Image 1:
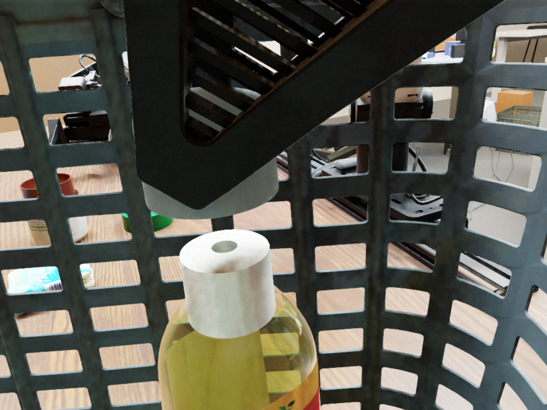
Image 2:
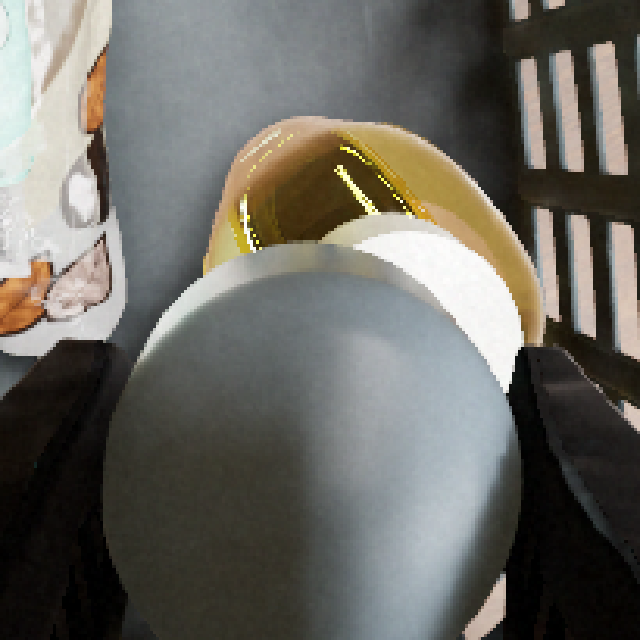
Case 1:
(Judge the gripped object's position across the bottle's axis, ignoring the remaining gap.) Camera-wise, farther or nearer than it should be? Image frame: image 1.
Nearer
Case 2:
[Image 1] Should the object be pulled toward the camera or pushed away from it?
pushed
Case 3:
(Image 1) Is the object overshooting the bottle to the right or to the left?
left
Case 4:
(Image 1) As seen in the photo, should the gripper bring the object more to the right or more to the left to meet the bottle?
It should bring it more to the right.
